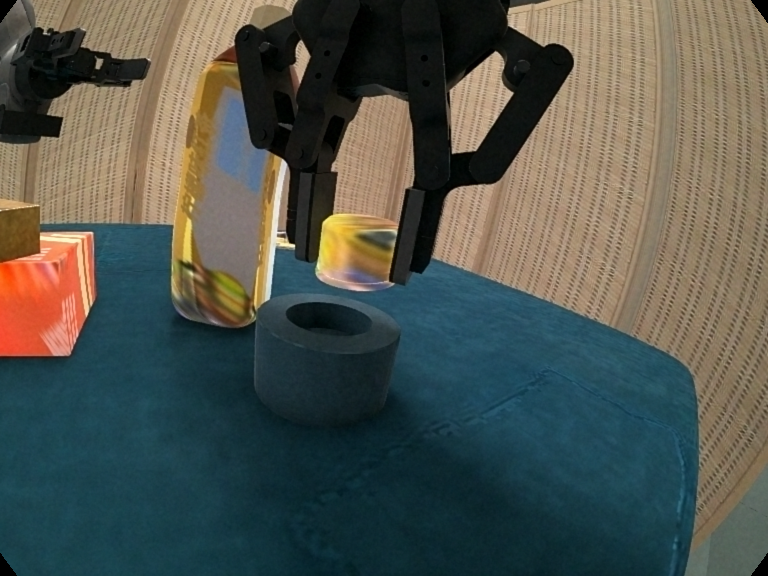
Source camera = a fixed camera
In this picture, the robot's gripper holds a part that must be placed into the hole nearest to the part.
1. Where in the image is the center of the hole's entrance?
[329, 317]
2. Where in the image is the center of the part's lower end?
[356, 274]
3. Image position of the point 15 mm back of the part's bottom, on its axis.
[360, 241]
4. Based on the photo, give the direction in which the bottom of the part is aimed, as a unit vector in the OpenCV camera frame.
[-0.15, 0.90, 0.40]
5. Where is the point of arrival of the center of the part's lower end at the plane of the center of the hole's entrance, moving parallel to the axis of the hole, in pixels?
[348, 320]
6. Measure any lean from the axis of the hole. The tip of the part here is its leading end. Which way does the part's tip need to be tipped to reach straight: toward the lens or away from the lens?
Toward the lens, by 9°.
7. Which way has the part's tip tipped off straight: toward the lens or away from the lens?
Away from the lens, by 9°.
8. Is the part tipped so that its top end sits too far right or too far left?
left
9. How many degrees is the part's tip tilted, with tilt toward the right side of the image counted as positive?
3°
